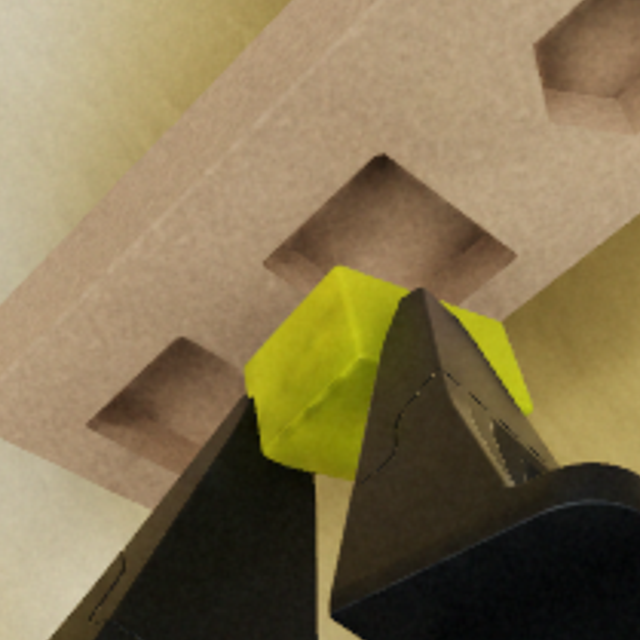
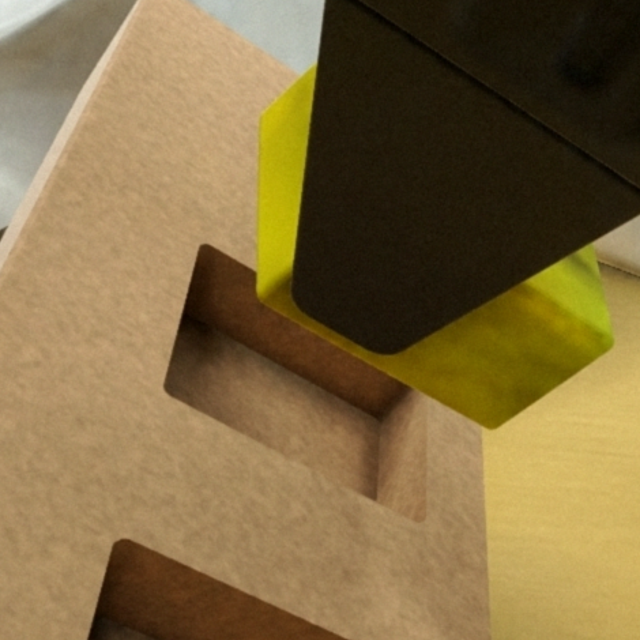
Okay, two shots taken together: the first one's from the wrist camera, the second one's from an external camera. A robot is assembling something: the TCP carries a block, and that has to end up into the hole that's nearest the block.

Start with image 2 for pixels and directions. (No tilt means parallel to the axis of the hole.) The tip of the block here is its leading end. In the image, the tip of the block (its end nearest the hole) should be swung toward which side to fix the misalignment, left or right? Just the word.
right
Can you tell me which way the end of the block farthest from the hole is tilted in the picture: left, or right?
Right
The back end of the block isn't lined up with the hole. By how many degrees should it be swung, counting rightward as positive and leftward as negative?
-9°
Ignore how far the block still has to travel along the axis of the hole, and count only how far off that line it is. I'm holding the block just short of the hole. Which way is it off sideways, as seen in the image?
Left.
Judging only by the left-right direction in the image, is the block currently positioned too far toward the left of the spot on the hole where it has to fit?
Yes
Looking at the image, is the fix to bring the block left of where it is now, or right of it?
The fix is to bring it right.
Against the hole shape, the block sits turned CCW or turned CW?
CCW
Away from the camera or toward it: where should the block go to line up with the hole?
Away from it
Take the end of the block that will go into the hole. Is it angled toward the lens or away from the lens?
Away from the lens
